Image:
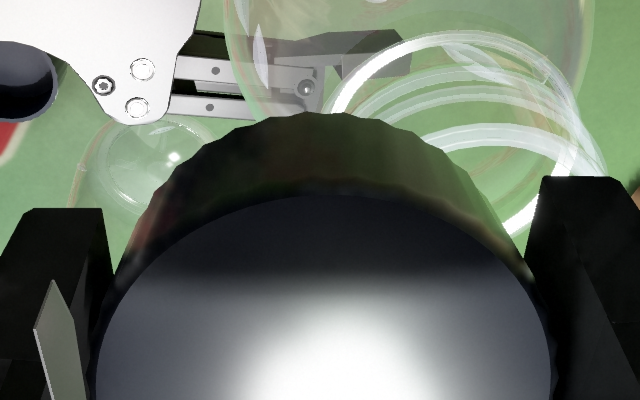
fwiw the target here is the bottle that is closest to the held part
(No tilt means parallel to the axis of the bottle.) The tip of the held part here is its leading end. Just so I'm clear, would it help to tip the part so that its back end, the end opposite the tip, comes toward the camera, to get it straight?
No
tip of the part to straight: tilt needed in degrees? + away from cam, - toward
-13°
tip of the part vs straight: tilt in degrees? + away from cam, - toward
+13°
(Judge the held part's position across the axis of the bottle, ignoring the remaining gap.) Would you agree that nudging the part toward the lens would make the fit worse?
Yes
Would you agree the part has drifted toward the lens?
Yes
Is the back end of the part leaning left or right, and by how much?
Right, 2°
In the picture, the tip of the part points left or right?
left
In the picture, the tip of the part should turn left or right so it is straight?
right
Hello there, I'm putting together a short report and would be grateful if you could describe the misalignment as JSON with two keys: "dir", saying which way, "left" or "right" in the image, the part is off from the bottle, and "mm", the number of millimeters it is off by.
{"dir": "left", "mm": 18}
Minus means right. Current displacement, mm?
18 mm
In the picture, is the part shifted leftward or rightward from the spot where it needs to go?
It's shifted leftward.
